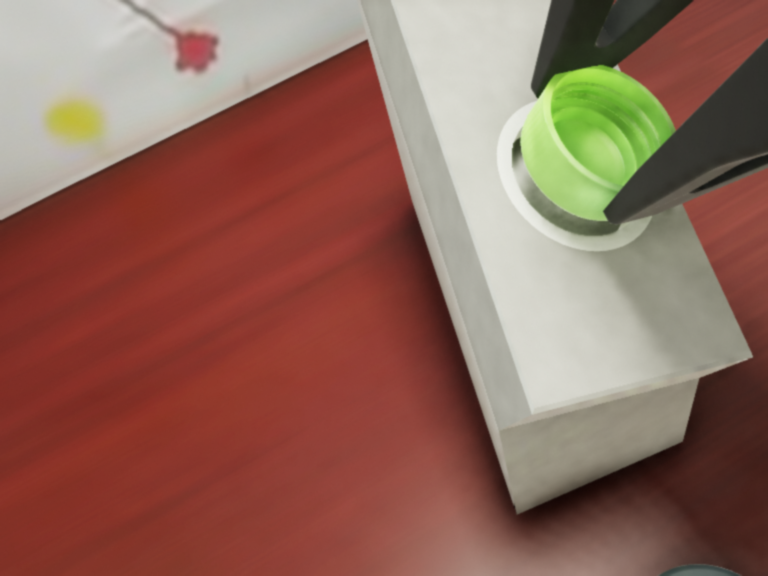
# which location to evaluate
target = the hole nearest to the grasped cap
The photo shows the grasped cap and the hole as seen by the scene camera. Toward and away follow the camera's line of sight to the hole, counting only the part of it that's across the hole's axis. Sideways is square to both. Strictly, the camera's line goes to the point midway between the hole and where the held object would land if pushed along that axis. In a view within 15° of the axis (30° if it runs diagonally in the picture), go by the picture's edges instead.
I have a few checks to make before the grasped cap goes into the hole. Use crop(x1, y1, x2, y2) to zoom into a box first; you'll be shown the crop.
crop(470, 70, 700, 300)
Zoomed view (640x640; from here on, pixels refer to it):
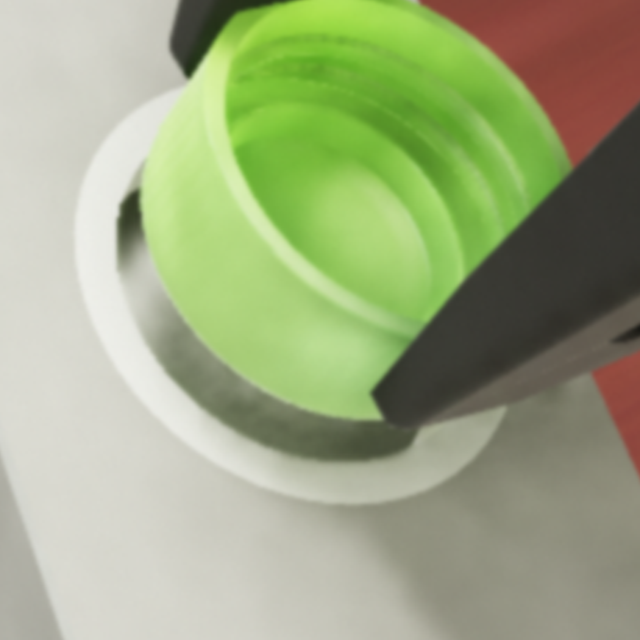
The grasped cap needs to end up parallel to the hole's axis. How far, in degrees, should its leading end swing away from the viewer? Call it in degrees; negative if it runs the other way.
4
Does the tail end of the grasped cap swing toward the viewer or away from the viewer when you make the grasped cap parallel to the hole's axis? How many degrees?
4 degrees toward
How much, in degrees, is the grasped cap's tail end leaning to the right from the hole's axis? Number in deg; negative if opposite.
2
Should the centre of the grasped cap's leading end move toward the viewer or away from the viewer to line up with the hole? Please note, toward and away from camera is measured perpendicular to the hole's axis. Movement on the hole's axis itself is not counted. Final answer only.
away
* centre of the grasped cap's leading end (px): [307, 254]
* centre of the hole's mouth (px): [299, 281]
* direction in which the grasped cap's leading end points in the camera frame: [-0.25, 0.39, 0.88]
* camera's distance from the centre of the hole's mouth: 15.4 cm
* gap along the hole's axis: 4.4 mm
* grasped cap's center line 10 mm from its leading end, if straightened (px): [371, 179]
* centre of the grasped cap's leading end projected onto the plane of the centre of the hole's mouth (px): [281, 285]
